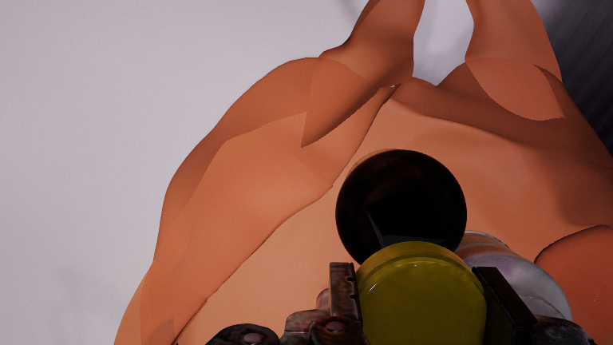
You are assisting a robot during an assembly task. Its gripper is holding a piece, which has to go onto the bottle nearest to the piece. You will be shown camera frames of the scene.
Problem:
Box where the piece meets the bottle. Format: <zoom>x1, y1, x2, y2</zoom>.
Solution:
<zoom>260, 105, 500, 345</zoom>
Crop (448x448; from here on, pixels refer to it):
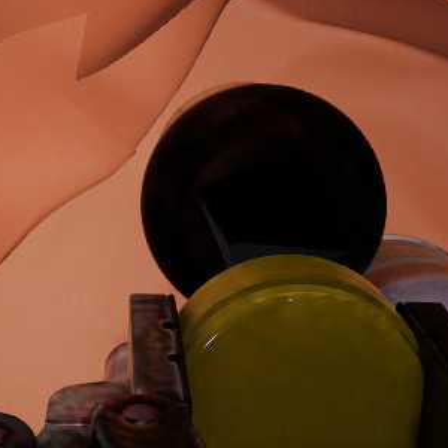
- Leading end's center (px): [284, 369]
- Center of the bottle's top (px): [272, 223]
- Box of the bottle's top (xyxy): [183, 135, 362, 310]
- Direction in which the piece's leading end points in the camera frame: [0.02, -0.25, 0.97]
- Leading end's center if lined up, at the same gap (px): [281, 238]
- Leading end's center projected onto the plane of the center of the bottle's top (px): [275, 341]
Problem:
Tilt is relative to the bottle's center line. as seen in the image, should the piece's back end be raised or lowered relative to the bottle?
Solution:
it should be raised.
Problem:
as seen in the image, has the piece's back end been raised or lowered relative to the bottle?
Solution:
it's been lowered.
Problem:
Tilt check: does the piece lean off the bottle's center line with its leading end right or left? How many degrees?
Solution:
5 degrees left
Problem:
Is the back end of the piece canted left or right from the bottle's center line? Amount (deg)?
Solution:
5 degrees right
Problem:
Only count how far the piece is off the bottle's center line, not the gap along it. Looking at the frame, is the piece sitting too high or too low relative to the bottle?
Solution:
Too low
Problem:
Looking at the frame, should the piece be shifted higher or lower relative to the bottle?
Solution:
Higher
